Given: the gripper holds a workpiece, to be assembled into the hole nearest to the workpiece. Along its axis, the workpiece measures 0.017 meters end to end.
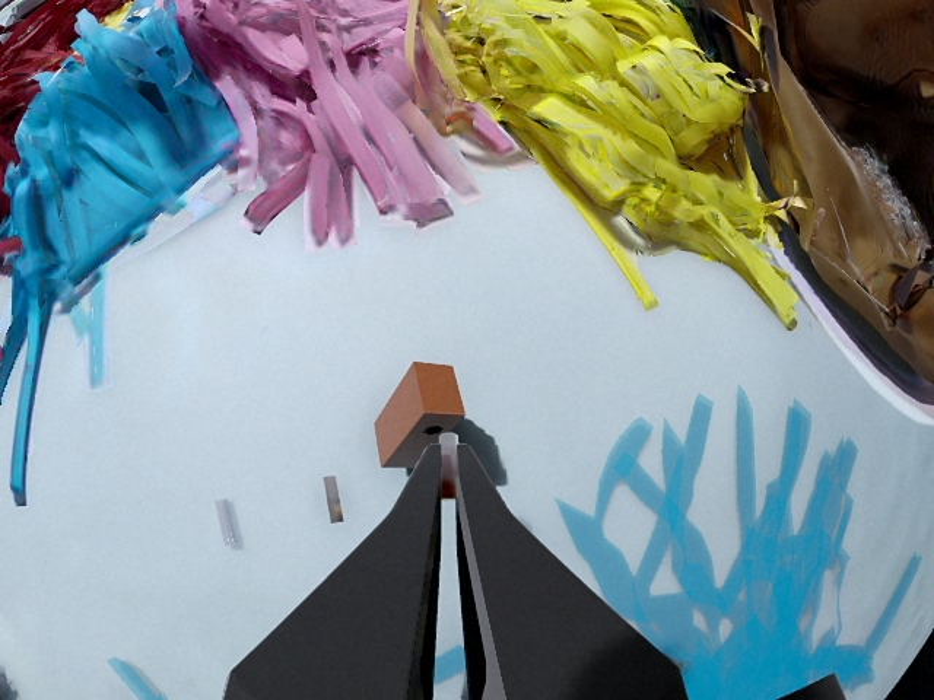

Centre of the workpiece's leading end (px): (448, 436)
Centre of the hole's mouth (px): (433, 430)
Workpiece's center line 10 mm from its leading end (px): (448, 472)
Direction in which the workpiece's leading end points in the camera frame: [-0.02, -0.81, 0.59]
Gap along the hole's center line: 4.9 mm
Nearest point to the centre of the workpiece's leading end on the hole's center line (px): (436, 446)
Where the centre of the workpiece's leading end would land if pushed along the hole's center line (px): (444, 419)
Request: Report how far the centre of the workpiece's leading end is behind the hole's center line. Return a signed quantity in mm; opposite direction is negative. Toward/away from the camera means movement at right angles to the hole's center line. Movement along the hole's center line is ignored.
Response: -4.7
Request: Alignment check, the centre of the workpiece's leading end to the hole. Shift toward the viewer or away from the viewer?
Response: Away
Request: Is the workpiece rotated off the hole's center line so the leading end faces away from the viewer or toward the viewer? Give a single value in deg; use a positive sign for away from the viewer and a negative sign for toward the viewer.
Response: 1
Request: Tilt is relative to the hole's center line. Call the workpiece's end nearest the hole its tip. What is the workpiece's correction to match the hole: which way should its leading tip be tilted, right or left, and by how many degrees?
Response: Left, 12 degrees
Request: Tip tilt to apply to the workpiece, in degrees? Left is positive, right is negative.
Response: +12°
